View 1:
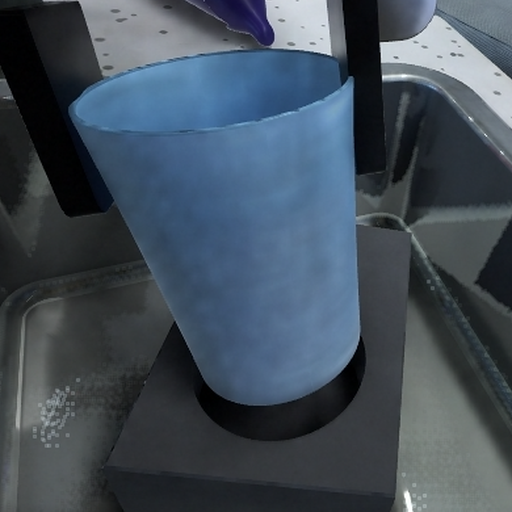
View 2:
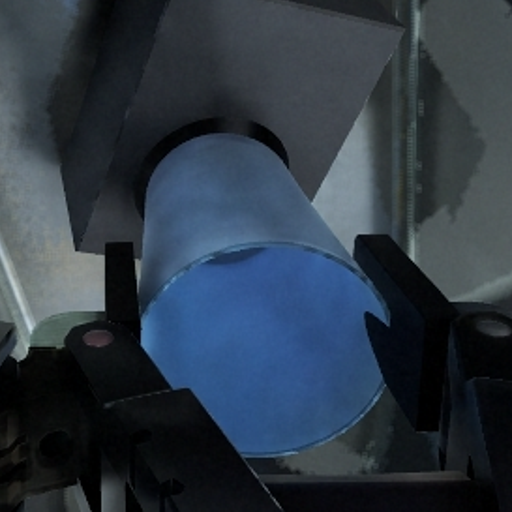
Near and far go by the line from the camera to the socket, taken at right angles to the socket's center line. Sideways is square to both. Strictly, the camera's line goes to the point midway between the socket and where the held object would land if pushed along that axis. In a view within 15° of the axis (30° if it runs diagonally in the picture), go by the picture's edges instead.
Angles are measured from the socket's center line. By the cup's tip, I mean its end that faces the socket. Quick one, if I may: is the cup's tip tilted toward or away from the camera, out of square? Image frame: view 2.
Away
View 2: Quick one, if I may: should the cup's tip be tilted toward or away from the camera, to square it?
Toward
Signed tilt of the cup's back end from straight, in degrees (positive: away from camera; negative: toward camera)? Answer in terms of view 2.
-15°
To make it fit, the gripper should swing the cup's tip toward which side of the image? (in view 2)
Left
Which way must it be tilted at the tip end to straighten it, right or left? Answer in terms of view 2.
left
